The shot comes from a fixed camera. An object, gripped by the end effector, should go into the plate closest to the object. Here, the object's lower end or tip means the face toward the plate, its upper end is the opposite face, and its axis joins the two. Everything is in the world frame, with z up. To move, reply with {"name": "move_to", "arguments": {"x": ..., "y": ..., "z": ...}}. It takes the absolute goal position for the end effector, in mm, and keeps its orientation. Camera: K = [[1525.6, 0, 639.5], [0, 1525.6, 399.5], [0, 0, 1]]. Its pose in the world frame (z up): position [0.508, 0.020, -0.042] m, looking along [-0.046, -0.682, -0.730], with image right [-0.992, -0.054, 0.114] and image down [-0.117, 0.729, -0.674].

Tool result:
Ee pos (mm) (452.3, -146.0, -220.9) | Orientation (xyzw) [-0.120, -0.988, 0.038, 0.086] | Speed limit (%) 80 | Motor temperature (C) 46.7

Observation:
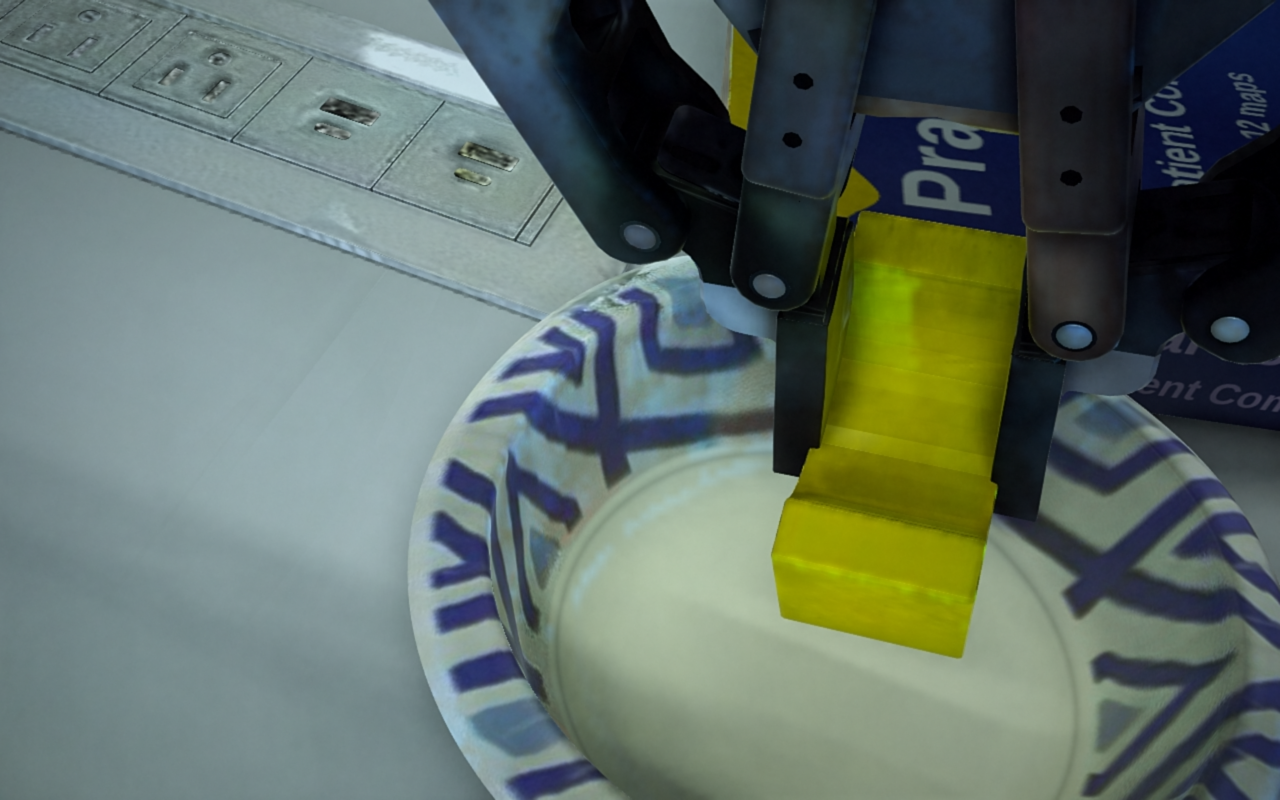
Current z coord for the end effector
-220.9

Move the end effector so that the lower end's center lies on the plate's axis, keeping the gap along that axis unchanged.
{"name": "move_to", "arguments": {"x": 456.4, "y": -142.4, "z": -220.9}}
